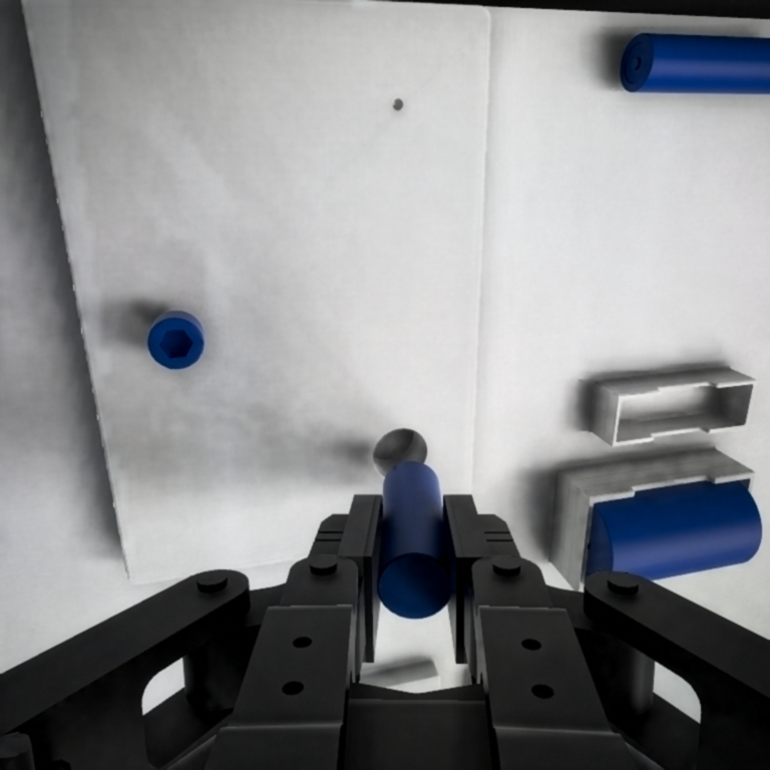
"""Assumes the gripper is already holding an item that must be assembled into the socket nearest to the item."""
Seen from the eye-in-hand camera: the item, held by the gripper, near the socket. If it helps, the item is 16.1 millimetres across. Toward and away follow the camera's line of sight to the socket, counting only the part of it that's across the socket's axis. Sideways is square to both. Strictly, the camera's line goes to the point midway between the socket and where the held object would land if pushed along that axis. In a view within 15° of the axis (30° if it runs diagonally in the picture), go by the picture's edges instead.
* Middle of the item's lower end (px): (411, 486)
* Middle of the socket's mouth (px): (400, 454)
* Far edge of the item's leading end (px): (423, 509)
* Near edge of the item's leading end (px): (398, 463)
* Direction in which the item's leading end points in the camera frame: [0.03, -0.28, 0.96]
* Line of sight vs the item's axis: 25.3°
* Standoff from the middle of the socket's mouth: 12.1 mm
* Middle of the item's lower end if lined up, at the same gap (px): (411, 473)
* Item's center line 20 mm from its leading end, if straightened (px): (433, 524)
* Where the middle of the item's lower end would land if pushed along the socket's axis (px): (399, 467)

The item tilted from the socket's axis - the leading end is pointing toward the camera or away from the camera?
Away

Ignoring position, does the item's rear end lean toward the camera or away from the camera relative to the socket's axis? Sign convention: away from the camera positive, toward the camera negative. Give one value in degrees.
-11.4

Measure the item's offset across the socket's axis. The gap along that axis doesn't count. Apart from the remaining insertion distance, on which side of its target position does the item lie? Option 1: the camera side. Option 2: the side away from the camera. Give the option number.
2

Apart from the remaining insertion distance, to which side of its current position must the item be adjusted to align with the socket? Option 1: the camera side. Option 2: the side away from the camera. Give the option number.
1

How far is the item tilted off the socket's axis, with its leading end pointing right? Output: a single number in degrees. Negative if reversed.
+12.0

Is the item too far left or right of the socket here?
left

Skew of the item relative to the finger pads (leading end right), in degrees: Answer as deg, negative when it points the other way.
-0.7
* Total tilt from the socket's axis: 16.4°
